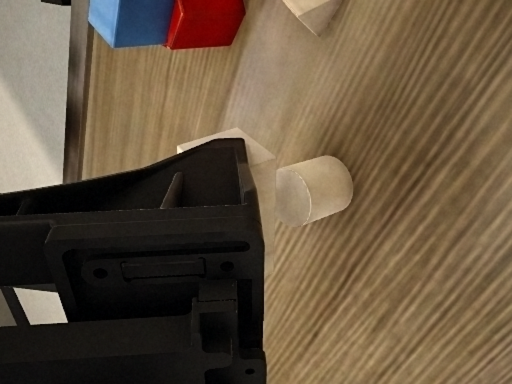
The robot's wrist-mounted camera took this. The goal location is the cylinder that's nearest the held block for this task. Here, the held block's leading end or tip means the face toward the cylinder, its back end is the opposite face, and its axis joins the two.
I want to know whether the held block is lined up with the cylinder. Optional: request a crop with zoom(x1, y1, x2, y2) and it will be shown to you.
zoom(180, 100, 400, 320)
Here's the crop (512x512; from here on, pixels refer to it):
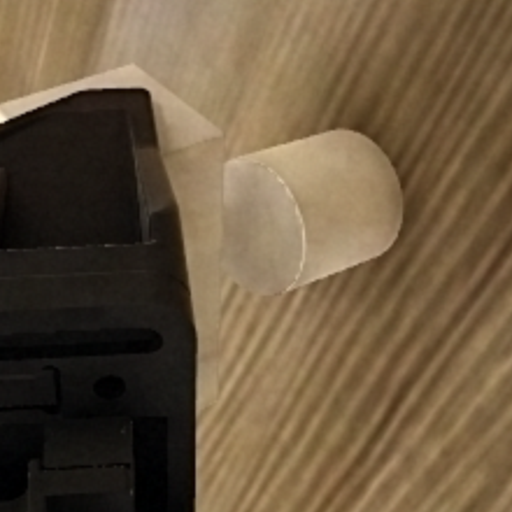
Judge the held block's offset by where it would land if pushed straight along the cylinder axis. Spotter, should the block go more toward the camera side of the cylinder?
No
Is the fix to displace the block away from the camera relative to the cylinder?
Yes
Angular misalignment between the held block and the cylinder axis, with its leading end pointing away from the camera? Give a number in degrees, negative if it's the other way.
-11.6
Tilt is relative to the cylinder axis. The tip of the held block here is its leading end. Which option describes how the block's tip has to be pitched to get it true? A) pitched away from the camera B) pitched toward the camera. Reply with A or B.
A
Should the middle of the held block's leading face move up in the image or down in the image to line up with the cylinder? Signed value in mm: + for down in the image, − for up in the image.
3
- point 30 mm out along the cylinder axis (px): (134, 268)
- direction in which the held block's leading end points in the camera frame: [0.84, -0.32, 0.44]
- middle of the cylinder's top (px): (250, 228)
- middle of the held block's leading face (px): (177, 238)
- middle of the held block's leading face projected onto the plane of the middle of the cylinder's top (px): (253, 213)
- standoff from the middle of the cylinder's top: 20 mm
